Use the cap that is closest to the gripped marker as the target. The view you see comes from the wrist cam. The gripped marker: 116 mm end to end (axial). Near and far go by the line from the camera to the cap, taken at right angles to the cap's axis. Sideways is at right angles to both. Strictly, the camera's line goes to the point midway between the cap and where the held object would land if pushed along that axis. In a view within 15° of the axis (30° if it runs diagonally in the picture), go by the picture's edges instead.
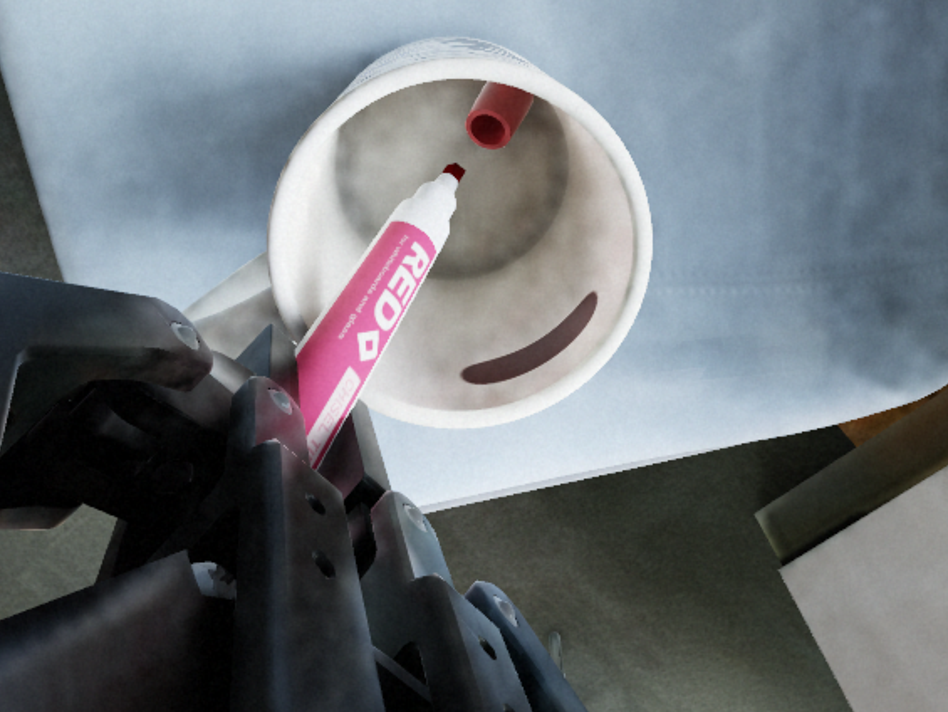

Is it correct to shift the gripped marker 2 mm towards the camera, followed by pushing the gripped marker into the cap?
Not yet. That move goes the wrong way. Shift the gripped marker 2 mm away from the camera. Then guide it straight in.
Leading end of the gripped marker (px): (458, 167)
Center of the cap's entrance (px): (487, 130)
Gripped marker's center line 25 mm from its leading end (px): (424, 222)
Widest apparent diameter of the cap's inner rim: 37 px
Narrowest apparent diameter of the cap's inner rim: 28 px
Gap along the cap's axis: 26 mm
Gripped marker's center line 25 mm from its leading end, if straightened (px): (426, 221)
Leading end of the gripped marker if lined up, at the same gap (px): (461, 175)
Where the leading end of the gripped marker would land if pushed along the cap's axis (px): (485, 122)
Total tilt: 2.1°
